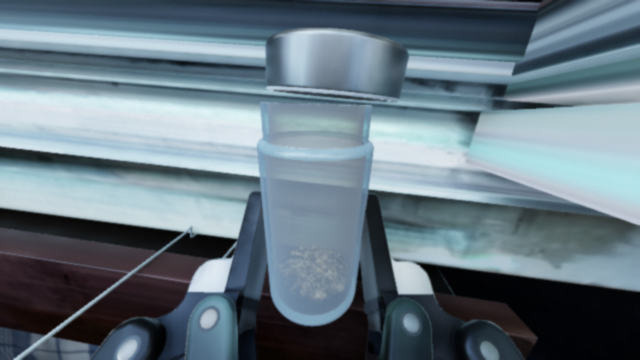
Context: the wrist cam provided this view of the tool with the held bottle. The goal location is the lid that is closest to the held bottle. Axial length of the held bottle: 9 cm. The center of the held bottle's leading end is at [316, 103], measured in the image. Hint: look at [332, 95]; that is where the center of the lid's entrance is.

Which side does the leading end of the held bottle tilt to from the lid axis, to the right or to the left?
left
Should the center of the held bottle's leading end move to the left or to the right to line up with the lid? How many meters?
0.0052 m right
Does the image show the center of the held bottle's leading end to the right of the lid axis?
no
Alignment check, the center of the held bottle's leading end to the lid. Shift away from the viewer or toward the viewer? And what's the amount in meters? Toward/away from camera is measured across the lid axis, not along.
Unclear from this view: somewhere between 0.0090 m toward and 0.0200 m away. A closer look or another angle would help.
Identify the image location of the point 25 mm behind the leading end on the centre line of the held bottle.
[315, 170]
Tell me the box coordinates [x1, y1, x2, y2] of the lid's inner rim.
[271, 89, 392, 101]
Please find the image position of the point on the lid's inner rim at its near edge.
[335, 93]
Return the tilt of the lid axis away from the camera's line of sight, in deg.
88
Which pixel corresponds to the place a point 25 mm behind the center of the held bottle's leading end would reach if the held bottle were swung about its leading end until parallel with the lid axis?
[311, 170]
